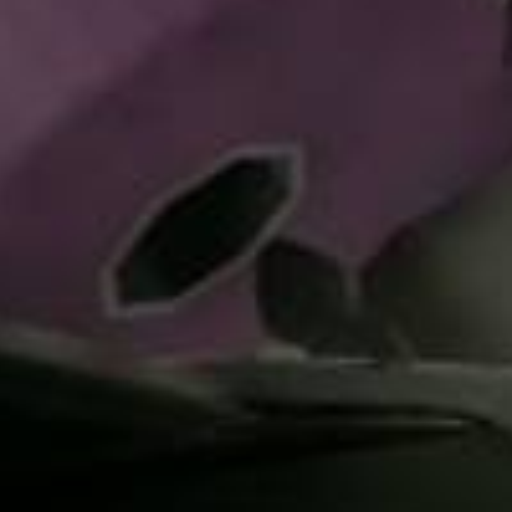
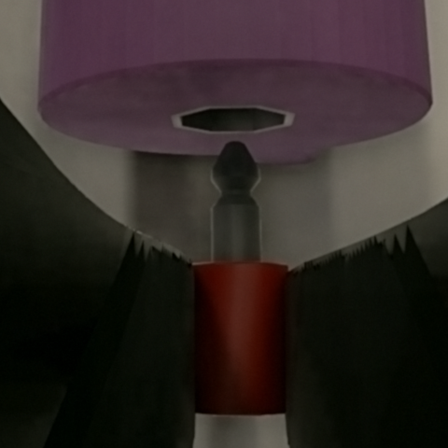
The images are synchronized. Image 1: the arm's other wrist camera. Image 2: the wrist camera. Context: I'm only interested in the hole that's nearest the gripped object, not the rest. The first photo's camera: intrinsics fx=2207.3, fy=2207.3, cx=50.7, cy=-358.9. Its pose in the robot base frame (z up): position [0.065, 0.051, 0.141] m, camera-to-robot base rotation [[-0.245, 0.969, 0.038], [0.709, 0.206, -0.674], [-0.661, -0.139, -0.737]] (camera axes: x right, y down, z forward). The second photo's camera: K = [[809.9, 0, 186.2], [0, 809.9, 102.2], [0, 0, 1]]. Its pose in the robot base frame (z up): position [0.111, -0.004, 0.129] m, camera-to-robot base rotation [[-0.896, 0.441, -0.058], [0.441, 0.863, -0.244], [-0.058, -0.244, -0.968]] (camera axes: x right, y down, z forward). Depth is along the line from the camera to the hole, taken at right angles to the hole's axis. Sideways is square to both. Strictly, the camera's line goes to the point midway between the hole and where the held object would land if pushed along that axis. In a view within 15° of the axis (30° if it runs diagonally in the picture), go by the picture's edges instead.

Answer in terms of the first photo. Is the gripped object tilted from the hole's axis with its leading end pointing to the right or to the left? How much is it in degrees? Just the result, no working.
1° right
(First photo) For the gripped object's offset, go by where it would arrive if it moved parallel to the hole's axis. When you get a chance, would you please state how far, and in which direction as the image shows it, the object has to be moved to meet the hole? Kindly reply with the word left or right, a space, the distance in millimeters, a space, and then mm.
left 2.4 mm
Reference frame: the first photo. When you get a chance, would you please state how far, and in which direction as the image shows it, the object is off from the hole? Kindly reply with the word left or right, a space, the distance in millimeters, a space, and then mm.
right 2.4 mm
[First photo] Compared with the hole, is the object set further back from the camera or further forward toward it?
Further back
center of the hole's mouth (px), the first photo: (204, 231)
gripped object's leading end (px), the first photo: (267, 247)
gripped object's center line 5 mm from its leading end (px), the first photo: (316, 313)
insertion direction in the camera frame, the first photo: [-0.53, -0.61, 0.59]
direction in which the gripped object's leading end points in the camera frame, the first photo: [-0.51, -0.61, 0.61]
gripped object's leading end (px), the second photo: (234, 142)
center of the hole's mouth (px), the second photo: (232, 120)
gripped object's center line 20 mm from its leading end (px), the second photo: (237, 307)
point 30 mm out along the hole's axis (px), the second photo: (237, 383)
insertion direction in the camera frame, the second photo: [0.00, -0.97, 0.25]
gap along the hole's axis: 1.8 mm
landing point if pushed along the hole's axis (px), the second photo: (234, 128)
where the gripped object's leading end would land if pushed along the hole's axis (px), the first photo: (250, 224)
